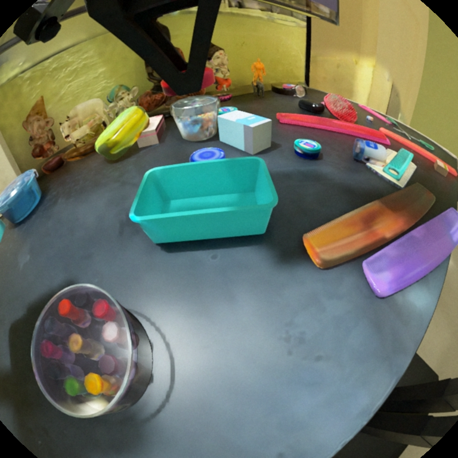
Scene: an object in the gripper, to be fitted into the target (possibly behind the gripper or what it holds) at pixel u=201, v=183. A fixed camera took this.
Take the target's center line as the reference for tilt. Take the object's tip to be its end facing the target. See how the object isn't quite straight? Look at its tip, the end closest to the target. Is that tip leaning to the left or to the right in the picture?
Right
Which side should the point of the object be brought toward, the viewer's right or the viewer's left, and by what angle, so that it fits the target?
The viewer's left, 5°
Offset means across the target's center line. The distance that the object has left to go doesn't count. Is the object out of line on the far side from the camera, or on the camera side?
On the far side from the camera, 18 mm.
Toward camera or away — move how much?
18 mm toward the camera.
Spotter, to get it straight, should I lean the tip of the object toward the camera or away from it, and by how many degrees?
Toward the camera, 5°
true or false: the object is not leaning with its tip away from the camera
false
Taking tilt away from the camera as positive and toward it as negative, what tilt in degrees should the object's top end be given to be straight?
+5°
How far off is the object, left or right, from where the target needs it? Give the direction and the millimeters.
3 mm right
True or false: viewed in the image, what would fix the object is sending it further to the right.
False
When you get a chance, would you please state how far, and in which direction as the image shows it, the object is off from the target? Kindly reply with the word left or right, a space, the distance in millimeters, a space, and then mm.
right 3 mm
